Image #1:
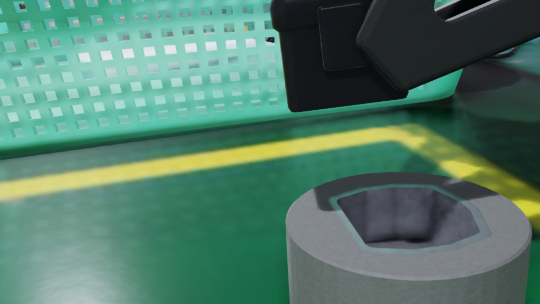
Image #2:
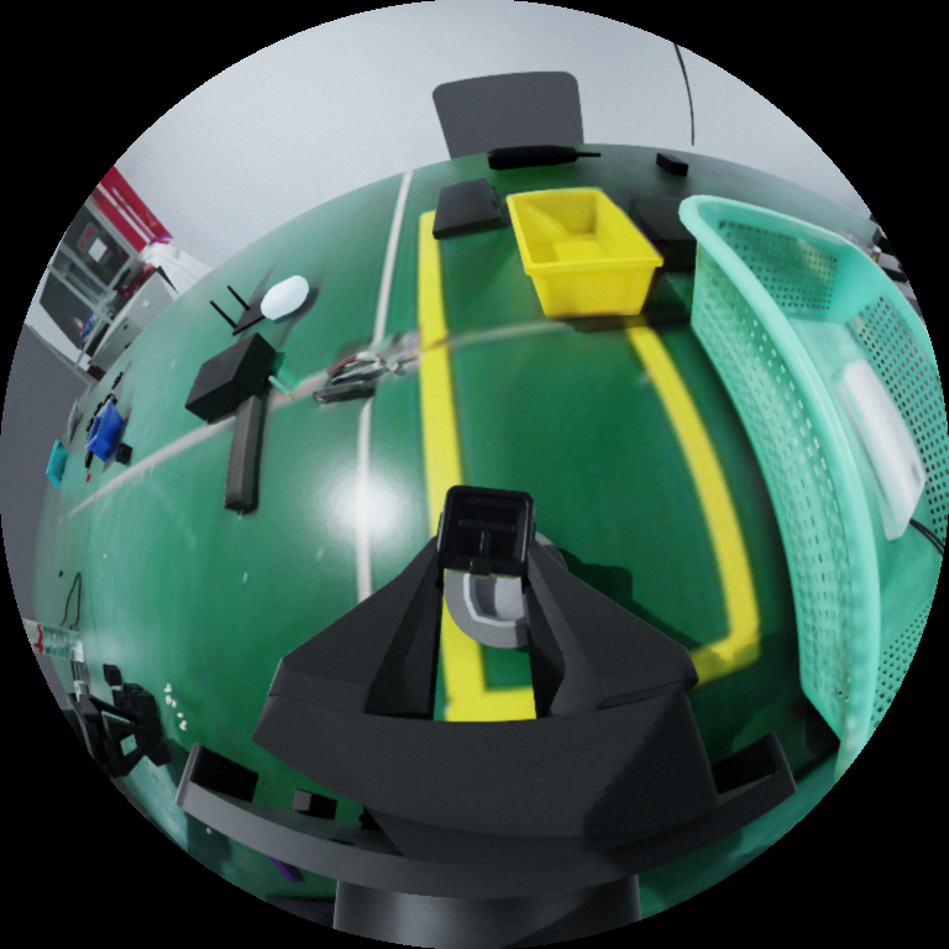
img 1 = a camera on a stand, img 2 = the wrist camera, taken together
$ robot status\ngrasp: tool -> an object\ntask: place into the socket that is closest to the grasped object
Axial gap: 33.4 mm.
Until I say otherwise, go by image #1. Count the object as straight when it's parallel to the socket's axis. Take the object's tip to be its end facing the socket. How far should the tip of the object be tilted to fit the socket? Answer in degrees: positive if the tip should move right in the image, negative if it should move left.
-5.3°
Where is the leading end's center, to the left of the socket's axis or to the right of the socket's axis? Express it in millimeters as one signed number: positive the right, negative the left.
-15
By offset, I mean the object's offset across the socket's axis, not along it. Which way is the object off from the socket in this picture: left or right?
left
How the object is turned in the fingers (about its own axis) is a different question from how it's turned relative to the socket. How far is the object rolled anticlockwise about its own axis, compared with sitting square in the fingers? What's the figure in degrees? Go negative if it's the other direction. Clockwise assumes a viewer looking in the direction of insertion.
-8.8
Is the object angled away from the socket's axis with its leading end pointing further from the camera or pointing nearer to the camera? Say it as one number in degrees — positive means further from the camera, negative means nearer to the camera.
-6.4
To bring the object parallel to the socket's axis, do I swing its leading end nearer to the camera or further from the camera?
Further
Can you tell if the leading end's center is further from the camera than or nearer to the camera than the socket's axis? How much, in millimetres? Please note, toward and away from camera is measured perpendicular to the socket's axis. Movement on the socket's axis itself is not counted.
Nearer, 8 mm
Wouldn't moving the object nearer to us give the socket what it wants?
No
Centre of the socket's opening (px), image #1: (403, 214)
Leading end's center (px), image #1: (342, 98)
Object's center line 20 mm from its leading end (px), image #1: (333, 10)
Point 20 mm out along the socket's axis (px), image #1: (404, 141)
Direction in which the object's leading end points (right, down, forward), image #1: [0.13, 0.97, 0.21]
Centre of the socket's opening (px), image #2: (505, 586)
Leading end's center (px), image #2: (487, 543)
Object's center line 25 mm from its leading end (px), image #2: (485, 527)
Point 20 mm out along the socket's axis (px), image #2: (500, 585)
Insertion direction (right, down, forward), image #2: [0.20, 0.34, 0.92]
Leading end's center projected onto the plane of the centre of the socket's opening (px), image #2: (498, 552)
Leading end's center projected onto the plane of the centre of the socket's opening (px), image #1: (344, 226)
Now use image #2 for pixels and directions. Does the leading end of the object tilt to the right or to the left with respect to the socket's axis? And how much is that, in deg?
Left, 7.7 degrees
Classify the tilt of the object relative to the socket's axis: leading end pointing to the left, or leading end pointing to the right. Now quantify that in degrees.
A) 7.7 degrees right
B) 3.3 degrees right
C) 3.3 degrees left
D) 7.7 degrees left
D
